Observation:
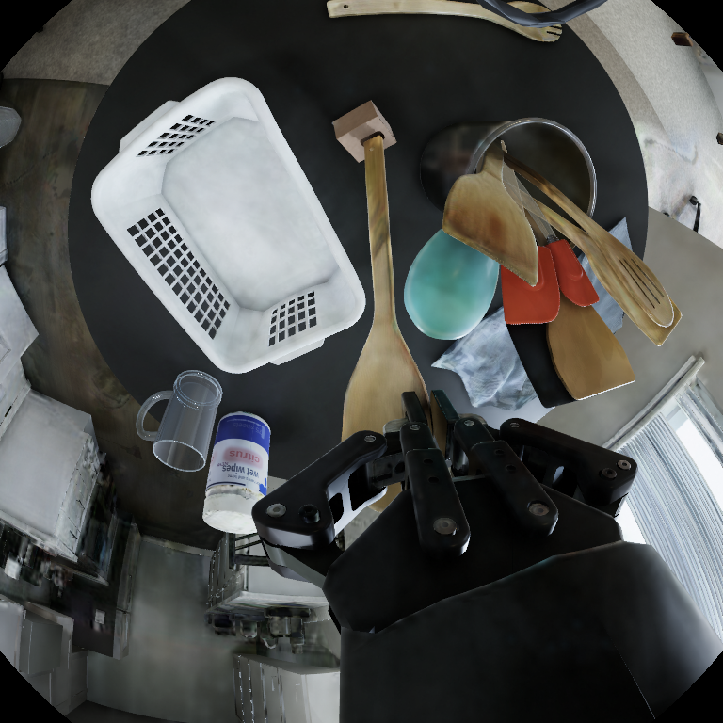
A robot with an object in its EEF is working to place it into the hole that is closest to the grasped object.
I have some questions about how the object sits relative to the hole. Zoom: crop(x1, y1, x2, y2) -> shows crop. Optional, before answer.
crop(320, 110, 420, 210)
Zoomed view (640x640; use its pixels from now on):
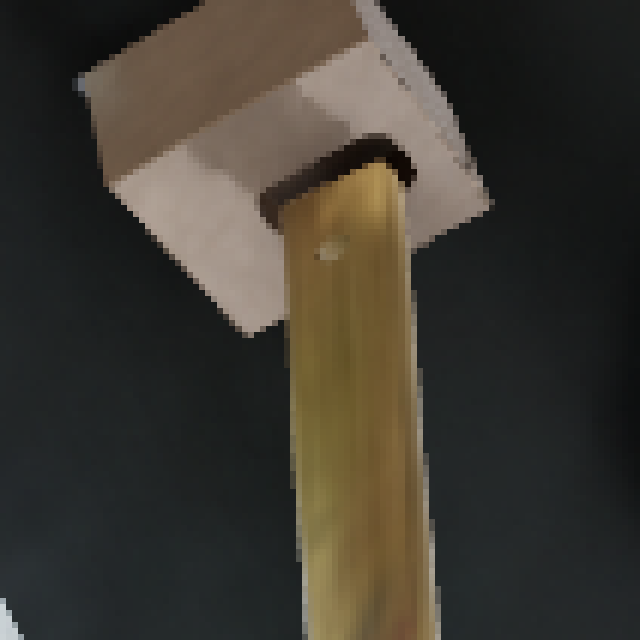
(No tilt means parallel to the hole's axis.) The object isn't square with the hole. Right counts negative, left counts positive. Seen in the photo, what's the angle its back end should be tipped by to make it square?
-8°
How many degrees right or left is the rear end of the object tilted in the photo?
8° left.
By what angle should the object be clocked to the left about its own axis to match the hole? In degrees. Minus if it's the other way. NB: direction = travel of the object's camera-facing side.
0
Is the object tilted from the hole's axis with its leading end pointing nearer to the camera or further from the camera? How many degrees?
3° further
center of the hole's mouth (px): (336, 189)
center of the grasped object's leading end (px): (340, 192)
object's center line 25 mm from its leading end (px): (346, 283)
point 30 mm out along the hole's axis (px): (373, 299)
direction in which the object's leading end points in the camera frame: [-0.01, -0.96, 0.29]
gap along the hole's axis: 1.8 mm
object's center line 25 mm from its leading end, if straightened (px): (371, 283)
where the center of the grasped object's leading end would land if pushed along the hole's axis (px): (338, 186)
